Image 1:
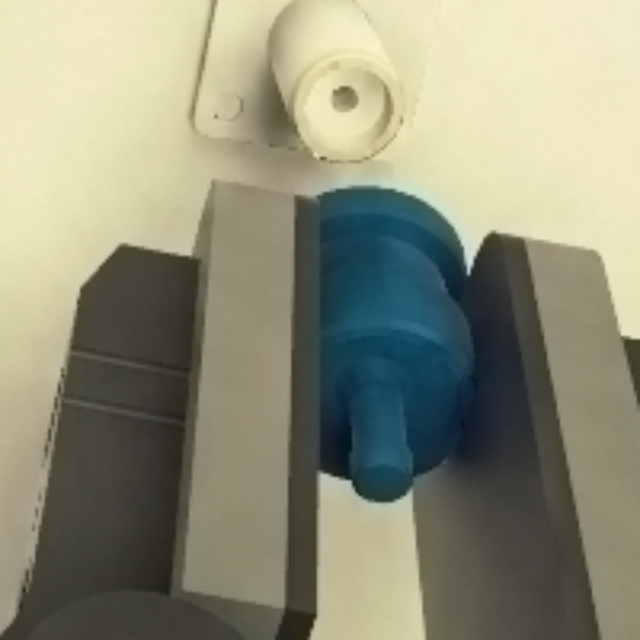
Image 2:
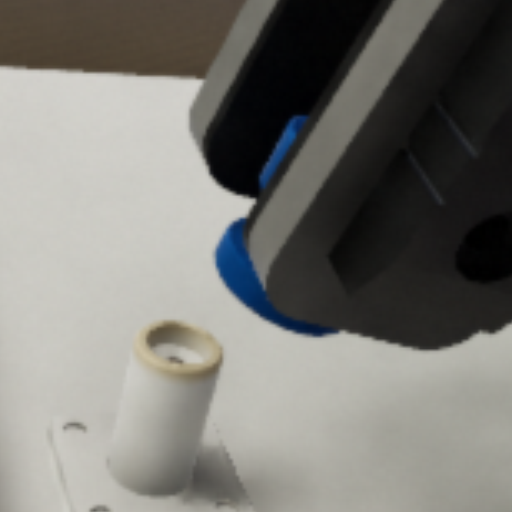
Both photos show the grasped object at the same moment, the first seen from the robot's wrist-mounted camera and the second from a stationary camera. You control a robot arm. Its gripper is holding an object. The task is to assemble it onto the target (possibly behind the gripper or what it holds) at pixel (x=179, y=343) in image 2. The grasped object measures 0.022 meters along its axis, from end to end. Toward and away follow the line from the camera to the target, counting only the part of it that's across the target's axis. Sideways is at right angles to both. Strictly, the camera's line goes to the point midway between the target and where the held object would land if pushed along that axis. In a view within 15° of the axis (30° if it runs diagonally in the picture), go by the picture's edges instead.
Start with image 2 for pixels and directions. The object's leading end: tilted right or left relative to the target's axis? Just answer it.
left
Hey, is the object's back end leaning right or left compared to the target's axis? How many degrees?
14° right
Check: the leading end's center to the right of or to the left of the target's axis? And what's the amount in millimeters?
8 mm right
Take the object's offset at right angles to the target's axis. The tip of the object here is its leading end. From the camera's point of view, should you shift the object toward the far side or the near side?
The near side
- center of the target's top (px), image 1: (350,110)
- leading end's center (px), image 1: (363,263)
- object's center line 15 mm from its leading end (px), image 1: (373,407)
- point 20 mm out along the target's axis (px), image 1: (404,221)
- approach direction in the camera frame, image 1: [-0.12, -0.30, 0.95]
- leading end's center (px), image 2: (278,290)
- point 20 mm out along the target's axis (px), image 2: (224,147)
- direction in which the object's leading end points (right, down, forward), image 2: [-0.39, 0.77, 0.51]
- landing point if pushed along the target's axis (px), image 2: (267,329)
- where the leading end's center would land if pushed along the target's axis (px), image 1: (352,238)
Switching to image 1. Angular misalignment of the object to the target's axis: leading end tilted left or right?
right
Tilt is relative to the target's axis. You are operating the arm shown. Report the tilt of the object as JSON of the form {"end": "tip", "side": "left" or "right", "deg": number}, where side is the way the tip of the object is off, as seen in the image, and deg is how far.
{"end": "tip", "side": "right", "deg": 11}
